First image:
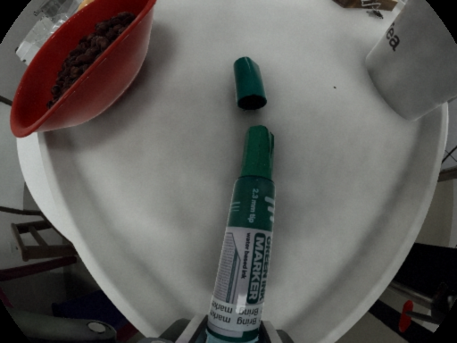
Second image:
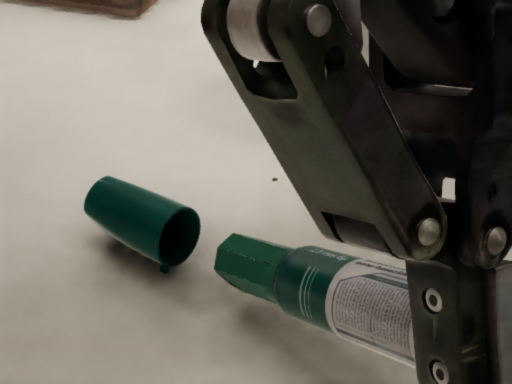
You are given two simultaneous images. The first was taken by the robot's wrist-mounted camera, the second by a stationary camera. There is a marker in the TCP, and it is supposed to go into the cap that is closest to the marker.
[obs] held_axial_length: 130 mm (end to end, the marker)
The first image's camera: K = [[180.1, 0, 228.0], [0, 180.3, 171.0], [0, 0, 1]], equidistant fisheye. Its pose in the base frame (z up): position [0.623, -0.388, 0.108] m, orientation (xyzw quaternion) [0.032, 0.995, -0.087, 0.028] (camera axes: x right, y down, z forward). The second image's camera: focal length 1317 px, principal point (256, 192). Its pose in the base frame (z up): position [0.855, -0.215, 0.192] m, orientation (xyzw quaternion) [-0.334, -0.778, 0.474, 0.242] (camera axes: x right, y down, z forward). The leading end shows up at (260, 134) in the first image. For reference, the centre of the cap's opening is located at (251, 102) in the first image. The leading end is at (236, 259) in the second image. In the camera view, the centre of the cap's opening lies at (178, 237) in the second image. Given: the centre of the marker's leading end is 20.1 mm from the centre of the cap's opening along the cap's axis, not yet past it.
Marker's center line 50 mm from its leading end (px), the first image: (249, 228)
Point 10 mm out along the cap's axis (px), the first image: (253, 117)
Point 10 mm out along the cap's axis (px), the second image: (204, 249)
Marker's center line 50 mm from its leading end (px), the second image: (354, 298)
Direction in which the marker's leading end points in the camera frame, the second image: [-0.59, -0.15, 0.79]
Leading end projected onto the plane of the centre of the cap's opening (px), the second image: (185, 234)
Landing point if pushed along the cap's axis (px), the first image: (256, 102)

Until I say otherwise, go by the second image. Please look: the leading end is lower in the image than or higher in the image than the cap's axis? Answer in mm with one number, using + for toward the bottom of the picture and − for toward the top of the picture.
-1.4

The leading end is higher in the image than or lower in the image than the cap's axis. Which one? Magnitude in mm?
Higher, 1.4 mm

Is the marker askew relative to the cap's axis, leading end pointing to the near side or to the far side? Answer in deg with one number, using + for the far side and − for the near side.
+18

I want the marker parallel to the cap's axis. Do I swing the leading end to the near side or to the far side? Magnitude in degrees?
Near side, 18 deg

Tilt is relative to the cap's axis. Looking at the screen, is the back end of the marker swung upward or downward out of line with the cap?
upward

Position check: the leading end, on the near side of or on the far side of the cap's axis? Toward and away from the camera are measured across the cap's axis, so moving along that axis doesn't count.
Far side
